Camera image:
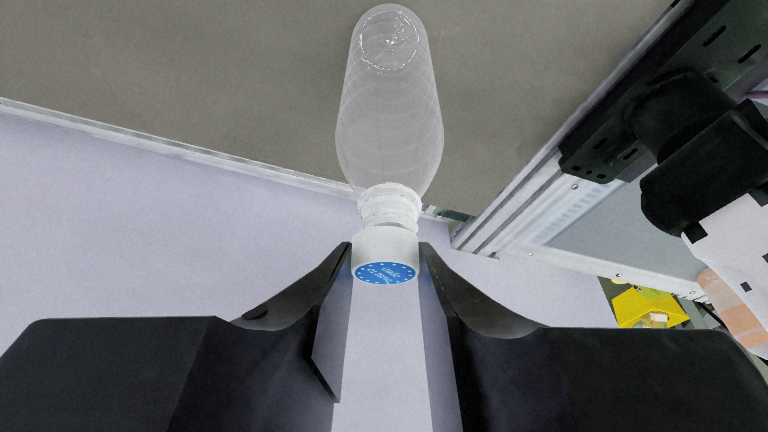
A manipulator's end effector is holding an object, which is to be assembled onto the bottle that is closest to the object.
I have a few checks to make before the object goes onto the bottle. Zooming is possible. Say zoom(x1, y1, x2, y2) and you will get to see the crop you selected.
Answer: zoom(340, 180, 450, 290)
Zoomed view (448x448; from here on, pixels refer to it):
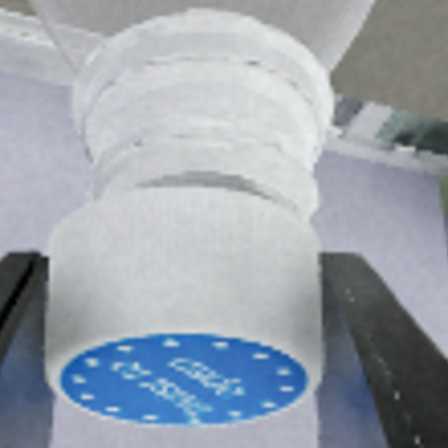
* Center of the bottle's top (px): (202, 240)
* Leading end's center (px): (184, 252)
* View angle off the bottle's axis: 55°
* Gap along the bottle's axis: 4 mm
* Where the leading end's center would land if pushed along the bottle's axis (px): (184, 226)

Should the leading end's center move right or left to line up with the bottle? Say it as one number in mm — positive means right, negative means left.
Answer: 2

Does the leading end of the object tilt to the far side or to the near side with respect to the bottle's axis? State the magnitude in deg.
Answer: Near side, 8°

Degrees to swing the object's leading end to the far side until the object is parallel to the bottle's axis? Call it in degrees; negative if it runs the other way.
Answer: 8

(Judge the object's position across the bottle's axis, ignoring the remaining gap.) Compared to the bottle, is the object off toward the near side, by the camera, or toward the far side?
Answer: Toward the near side, 3 mm.

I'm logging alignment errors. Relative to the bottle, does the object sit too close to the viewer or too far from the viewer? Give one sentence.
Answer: It sits too close to the viewer.
